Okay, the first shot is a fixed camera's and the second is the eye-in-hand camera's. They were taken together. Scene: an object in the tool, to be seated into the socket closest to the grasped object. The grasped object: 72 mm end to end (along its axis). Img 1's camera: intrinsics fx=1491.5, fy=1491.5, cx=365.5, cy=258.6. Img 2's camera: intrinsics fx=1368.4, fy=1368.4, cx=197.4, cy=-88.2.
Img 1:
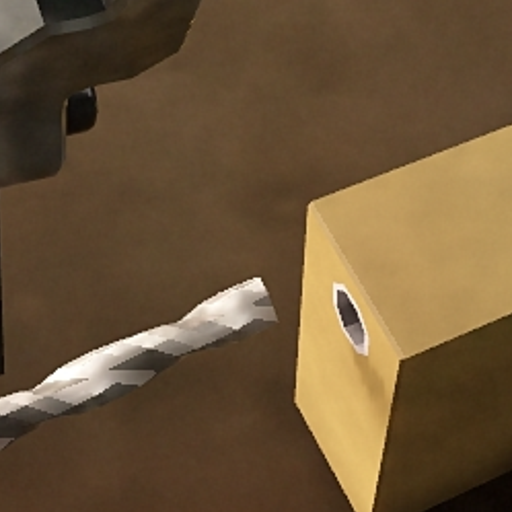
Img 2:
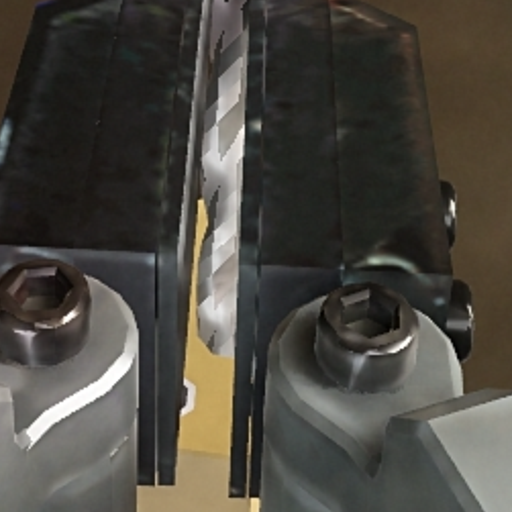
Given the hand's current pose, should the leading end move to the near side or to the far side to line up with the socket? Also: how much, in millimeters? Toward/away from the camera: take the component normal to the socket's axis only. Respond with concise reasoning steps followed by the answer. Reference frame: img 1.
Img 1: leading end at (267, 299), socket at (350, 318)
Img 2: leading end at (221, 342), socket at (156, 395)
Let g be the gap along the axis, d the offset away from img 1's camera, and s the offset downward in img 1
s ≈ -5.5 mm
In img 1 it looks 7.8 mm out along the axis: 0.96 g + 0.28 d = 7.8
In img 2 it looks 6.9 mm across the axis (right is positive): 0.62 d - 0.78 s = 6.9
Solving: g = 6.9 mm, d = 4.2 mm
Final answer: 4.2 mm to the near side
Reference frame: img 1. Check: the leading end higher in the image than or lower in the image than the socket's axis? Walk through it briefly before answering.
Leading end at (267, 299), socket at (350, 318)
Gap along the axis ≈ 6.9 mm
Pushed straight in, it lands at (322, 277)
Its miss has a component of 48.8 px toward the top of the picture
Scale that way ≈ 8.87 px/mm
Offset = 48.8 / 8.87 = 5.5 mm
Final answer: Higher
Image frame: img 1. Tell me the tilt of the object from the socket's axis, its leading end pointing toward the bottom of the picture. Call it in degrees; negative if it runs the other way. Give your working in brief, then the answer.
Leading end at (267, 299)
20 mm back along its center line: (103, 375)
If it were straight, that would be at (101, 366)
The difference has a component of 9.0 px toward the bottom of the picture
At about 9.16 px/mm, that's 9.0 / 9.16 = 1.0 mm
Its tail end leans asin(1.0 / 20) = 3° that way, so its leading end points toward the top of the picture
Final answer: -3
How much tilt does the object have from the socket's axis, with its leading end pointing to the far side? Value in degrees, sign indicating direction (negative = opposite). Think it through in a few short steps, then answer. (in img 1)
Leading end at (267, 299)
20 mm back along its center line: (103, 375)
If it were straight, that would be at (101, 366)
The difference has a component of 1.8 px to the far side
At about 1.12 px/mm, that's 1.8 / 1.12 = 1.6 mm
Its tail end leans asin(1.6 / 20) = 5° that way, so its leading end points to the near side
Final answer: -5
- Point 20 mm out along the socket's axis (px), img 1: (185, 387)
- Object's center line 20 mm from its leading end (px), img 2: (226, 170)
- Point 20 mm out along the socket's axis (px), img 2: (156, 237)
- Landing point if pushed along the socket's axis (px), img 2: (220, 395)
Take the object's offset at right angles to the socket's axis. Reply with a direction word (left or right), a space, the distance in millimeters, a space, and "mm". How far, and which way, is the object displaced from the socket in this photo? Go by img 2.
right 6.9 mm
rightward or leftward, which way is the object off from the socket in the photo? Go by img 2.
rightward
